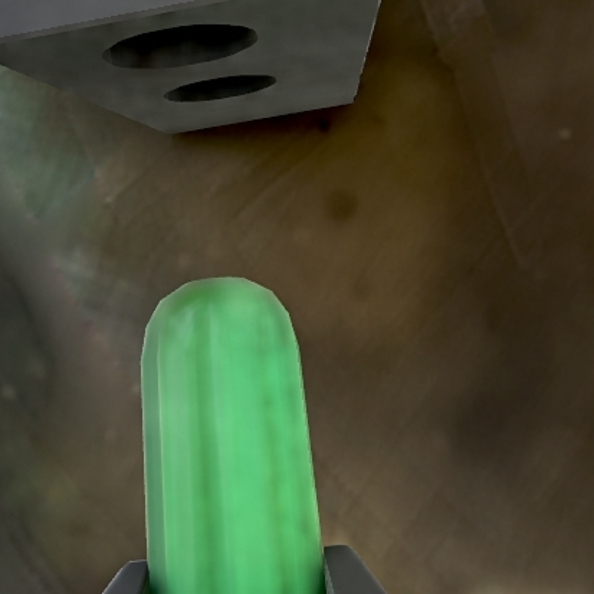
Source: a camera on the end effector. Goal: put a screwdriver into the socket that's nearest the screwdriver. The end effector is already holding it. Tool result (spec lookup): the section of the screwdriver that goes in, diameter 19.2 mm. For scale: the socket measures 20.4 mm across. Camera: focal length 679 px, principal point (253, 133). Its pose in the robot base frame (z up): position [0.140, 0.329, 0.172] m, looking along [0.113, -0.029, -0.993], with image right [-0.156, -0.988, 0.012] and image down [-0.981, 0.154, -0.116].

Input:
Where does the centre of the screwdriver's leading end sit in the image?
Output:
(215, 280)

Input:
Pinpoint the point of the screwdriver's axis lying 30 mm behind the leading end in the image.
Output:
(235, 548)

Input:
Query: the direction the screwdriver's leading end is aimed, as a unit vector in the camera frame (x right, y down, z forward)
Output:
[-0.10, -0.93, 0.37]

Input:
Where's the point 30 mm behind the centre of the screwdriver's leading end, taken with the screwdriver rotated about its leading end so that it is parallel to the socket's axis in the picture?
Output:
(251, 524)

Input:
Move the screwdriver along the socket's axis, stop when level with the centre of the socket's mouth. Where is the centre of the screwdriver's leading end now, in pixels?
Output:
(180, 50)

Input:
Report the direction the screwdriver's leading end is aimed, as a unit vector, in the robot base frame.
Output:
[0.96, -0.06, -0.26]

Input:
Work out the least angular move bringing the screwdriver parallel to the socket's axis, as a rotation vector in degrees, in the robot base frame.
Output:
[0, -15, 3]

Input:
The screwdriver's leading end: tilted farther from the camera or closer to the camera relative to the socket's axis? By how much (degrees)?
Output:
Farther, 14.7 degrees

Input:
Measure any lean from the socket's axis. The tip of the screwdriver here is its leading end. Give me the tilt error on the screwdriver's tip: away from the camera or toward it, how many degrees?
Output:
Away from the camera, 14.7°

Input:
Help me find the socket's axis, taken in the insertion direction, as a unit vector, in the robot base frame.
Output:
[1.00, 0.00, 0.00]

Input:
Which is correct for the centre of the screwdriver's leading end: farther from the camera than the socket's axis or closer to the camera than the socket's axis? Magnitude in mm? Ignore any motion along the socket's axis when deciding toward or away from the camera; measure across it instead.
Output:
Farther, 0.8 mm

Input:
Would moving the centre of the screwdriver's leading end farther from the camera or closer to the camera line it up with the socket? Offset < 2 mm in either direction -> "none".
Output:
none

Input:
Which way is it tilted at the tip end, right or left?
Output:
right
